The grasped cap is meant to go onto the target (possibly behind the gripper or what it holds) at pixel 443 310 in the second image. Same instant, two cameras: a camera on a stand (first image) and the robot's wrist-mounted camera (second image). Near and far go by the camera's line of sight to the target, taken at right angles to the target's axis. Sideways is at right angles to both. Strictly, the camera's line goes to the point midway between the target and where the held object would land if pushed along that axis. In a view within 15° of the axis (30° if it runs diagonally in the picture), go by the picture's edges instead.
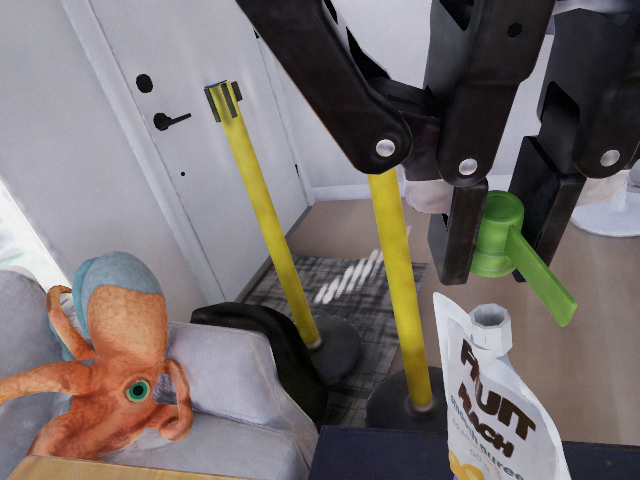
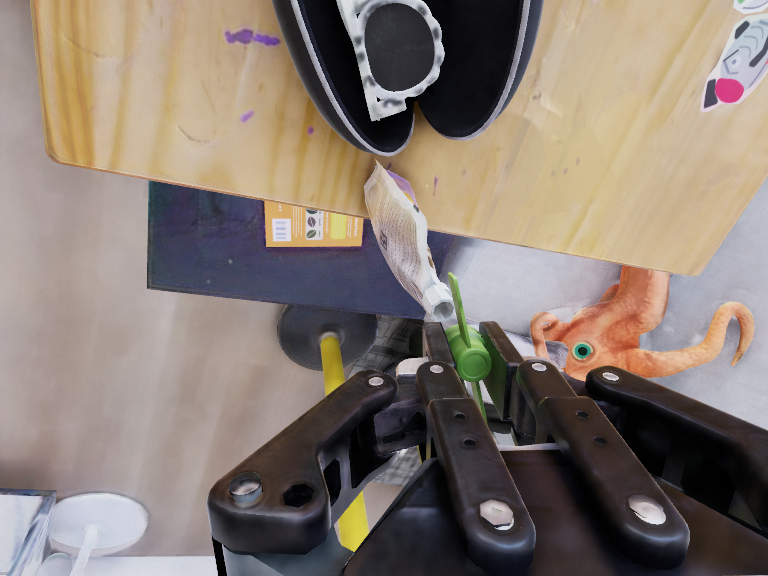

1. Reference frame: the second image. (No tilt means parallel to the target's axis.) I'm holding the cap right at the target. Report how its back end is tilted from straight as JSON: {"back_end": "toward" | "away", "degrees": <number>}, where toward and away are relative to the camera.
{"back_end": "toward", "degrees": 18}

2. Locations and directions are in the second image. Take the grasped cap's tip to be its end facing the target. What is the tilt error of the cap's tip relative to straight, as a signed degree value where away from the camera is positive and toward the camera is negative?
+18°

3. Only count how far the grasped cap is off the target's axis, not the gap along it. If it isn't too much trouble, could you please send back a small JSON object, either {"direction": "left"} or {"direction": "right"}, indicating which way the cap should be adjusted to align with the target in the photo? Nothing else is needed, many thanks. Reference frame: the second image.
{"direction": "right"}

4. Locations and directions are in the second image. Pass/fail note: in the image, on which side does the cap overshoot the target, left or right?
Left

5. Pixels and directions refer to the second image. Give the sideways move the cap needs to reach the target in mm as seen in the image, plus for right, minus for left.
+2 mm
